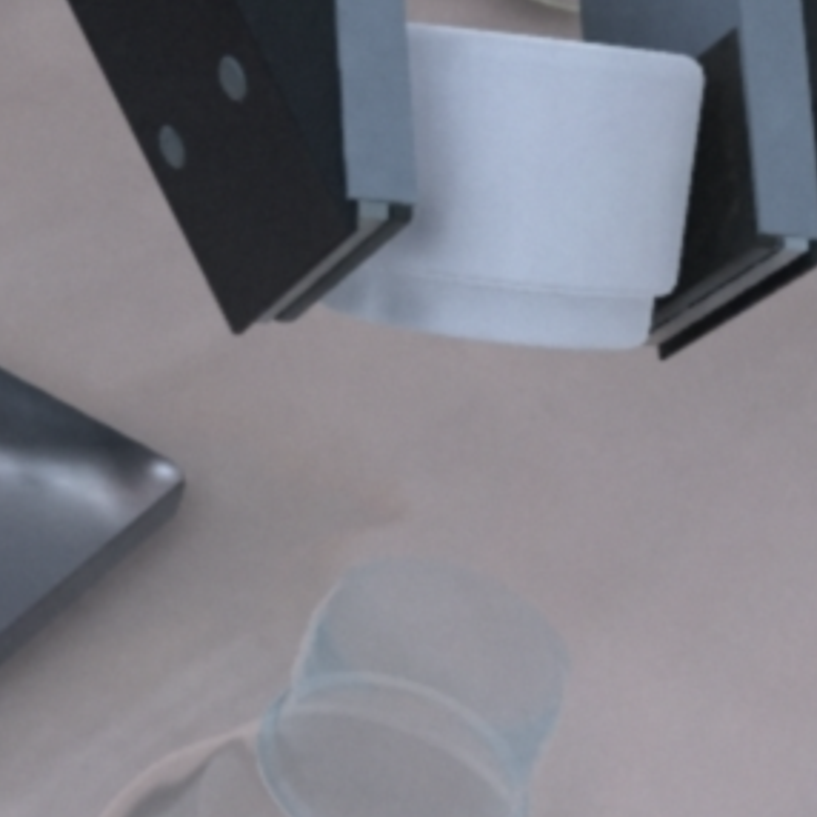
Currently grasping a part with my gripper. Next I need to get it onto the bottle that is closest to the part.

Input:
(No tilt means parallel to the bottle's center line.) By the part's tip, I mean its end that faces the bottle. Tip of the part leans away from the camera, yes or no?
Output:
No
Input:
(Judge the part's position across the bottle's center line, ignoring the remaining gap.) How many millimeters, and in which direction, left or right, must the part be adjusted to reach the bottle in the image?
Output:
8.2 mm, right
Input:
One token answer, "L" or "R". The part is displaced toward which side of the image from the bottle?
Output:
L
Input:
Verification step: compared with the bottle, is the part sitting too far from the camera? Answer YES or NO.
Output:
NO
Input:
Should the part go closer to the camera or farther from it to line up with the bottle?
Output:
Farther
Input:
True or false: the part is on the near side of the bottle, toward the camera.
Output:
True
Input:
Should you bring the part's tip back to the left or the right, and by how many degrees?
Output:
The left, 14°
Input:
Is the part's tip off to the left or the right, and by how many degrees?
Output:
The right, 14°
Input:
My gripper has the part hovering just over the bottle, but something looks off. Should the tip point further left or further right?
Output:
Further left.
